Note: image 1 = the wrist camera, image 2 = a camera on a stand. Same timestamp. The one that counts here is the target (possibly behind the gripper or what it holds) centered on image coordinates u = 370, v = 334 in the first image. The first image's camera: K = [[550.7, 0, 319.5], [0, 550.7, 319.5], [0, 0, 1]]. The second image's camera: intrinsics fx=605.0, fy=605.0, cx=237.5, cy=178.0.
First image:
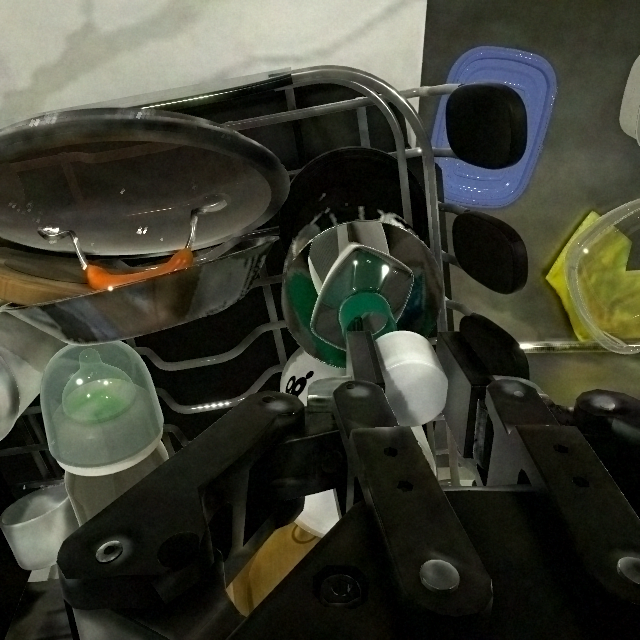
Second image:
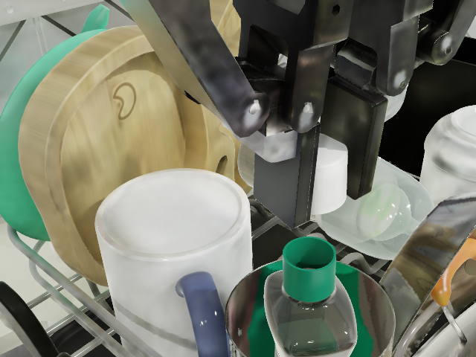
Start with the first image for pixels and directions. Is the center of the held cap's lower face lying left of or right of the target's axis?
right
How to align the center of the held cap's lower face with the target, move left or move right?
left
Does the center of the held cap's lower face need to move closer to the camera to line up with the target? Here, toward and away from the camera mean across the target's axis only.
no
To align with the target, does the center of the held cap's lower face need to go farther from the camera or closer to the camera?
farther
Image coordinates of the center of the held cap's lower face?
(398, 363)
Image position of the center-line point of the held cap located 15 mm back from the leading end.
(408, 390)
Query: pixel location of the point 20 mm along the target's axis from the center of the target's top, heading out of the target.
(377, 361)
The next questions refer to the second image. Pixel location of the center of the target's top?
(309, 253)
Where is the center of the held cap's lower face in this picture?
(311, 195)
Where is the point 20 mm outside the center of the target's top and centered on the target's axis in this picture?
(310, 210)
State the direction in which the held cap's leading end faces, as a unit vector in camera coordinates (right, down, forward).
[0.06, 0.84, 0.53]
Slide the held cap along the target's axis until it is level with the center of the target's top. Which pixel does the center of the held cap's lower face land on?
(309, 266)
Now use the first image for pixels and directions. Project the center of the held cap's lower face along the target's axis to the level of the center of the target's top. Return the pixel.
(384, 320)
